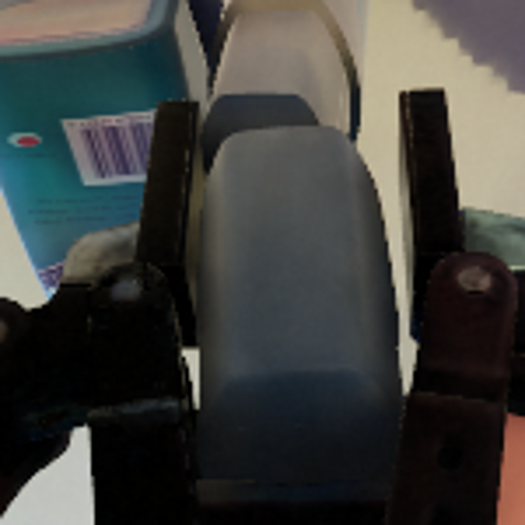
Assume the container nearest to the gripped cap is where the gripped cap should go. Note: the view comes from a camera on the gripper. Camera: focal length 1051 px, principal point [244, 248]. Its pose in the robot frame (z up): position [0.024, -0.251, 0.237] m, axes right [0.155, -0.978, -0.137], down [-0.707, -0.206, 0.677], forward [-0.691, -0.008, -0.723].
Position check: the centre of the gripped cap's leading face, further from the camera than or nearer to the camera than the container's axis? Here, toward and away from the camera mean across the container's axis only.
Nearer
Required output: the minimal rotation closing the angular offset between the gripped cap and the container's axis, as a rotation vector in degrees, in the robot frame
[-9, 4, 0]
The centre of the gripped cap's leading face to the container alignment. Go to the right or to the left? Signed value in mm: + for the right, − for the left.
-5
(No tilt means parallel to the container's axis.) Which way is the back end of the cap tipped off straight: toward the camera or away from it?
The back end is tipped away from the camera.
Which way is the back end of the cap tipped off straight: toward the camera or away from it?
The back end is tipped away from the camera.
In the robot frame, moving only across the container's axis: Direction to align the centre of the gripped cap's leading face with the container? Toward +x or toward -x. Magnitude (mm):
-x, 3 mm
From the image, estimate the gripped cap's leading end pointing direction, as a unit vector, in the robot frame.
[0.07, 0.15, -0.99]
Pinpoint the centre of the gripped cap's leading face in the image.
[292, 232]
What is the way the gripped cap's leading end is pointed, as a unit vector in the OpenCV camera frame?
[-0.01, -0.75, 0.67]
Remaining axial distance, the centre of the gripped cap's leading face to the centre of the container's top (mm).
13 mm
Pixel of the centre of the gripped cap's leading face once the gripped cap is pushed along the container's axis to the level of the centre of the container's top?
[300, 182]
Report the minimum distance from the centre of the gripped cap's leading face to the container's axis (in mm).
6 mm
